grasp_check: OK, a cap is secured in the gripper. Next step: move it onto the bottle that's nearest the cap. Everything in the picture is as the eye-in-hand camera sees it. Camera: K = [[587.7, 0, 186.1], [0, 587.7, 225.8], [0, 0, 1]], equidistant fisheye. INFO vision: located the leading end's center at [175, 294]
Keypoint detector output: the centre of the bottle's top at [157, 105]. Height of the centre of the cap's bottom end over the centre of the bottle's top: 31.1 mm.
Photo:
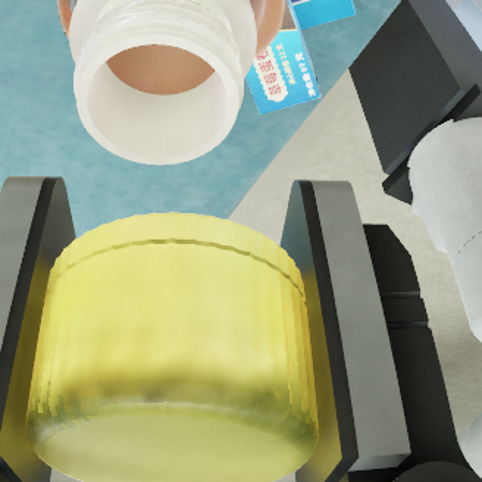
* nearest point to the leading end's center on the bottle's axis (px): [143, 267]
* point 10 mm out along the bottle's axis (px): [153, 147]
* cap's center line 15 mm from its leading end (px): [172, 408]
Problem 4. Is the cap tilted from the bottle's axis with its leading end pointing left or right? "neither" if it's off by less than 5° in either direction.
neither
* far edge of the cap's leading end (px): [170, 355]
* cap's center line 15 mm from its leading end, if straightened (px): [172, 407]
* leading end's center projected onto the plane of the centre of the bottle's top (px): [181, 132]
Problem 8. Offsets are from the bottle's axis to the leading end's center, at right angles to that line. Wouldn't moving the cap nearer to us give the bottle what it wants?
Yes
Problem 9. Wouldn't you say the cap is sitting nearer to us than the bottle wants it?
No
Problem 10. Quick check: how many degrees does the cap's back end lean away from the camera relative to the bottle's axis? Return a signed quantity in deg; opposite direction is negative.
0
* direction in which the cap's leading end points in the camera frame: [0.01, -0.75, 0.66]
